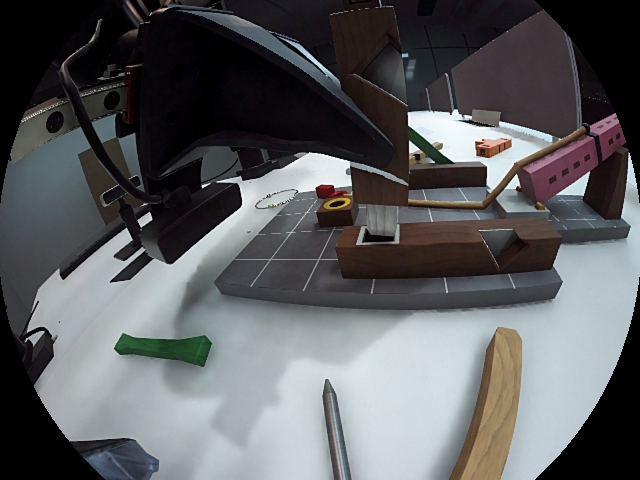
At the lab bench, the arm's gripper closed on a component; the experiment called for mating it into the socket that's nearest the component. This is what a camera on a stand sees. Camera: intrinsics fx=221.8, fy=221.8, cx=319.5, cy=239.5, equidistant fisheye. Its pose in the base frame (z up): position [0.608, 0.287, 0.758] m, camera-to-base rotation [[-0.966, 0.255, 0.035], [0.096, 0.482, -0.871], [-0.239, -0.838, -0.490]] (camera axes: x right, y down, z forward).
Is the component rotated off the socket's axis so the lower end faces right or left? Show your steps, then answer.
Lower end at (382, 230)
50 mm back along its center line: (378, 106)
If it were straight, that would be at (362, 108)
The difference has a component of 15.6 px right
At about 2.85 px/mm, that's 15.6 / 2.85 = 5.5 mm
Its rear end leans asin(5.5 / 50) = 6° that way, so its lower end points left
Final answer: left
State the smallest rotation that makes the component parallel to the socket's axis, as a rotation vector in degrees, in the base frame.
[3, 6, 0]
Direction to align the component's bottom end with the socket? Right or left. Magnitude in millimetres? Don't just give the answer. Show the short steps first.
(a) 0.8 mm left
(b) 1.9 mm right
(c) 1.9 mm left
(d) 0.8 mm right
Lower end at (382, 230), socket at (378, 234)
Gap along the axis ≈ 2.1 mm
Pushed straight in, it lands at (383, 235)
Its miss has a component of 4.4 px right
Scale that way ≈ 2.29 px/mm
Offset = 4.4 / 2.29 = 1.9 mm
Final answer: c
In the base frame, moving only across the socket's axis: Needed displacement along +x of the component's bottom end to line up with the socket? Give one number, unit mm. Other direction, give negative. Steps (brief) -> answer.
Move right ≈ -1.9 mm, along [-0.96, 0.28, 0.00]
Move to the far side ≈ 1.1 mm, along [-0.28, -0.96, 0.00]
x: -1.9 × -0.96 + 1.1 × -0.28 = 1.5 mm
Final answer: +1.5
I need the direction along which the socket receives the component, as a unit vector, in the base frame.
[0.00, 0.00, -1.00]
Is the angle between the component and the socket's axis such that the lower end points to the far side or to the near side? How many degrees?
far side, 2°
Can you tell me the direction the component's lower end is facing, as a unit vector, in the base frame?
[0.10, -0.06, -0.99]
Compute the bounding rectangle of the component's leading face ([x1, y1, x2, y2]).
[369, 224, 395, 237]
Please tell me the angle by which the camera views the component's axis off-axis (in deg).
58°
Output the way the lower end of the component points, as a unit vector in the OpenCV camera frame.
[0.14, 0.83, 0.54]
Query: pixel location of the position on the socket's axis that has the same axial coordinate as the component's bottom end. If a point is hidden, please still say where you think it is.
(378, 229)
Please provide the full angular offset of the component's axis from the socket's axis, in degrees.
7°
